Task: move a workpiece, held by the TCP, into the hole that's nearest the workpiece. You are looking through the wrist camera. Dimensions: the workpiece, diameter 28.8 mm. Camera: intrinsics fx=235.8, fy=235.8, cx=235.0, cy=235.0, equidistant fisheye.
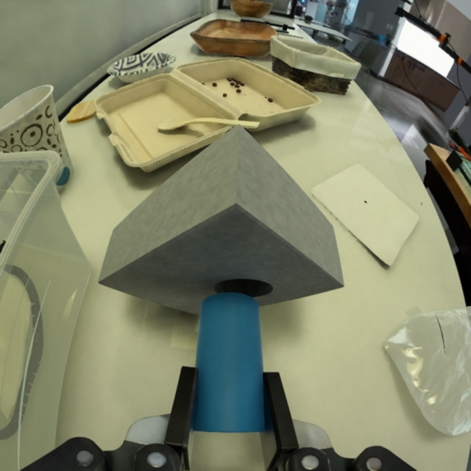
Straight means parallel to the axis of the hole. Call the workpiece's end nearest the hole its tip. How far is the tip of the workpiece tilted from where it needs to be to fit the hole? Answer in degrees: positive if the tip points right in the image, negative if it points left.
-2°

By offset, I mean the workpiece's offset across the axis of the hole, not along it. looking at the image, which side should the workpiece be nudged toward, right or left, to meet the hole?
right

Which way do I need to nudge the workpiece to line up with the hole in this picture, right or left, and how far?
Right, 6.2 mm

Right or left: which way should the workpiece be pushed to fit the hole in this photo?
It should be pushed to the right.

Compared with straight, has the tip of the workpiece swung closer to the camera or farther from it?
farther

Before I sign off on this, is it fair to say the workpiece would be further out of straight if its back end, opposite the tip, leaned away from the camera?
No
